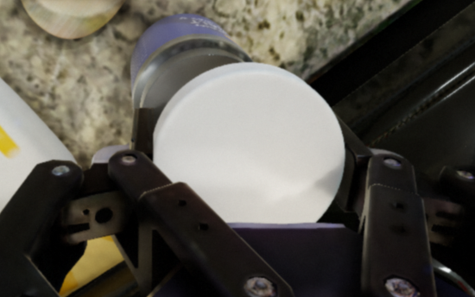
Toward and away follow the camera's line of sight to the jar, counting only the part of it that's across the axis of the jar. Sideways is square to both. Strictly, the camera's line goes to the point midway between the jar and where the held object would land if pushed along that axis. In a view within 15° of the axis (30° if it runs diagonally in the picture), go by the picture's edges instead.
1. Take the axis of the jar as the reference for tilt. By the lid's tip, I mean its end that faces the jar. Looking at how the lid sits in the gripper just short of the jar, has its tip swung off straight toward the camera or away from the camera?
Its tip has swung 7° away from the camera.
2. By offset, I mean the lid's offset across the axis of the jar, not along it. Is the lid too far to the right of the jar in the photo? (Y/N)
Y
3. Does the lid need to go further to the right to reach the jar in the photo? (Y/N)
N
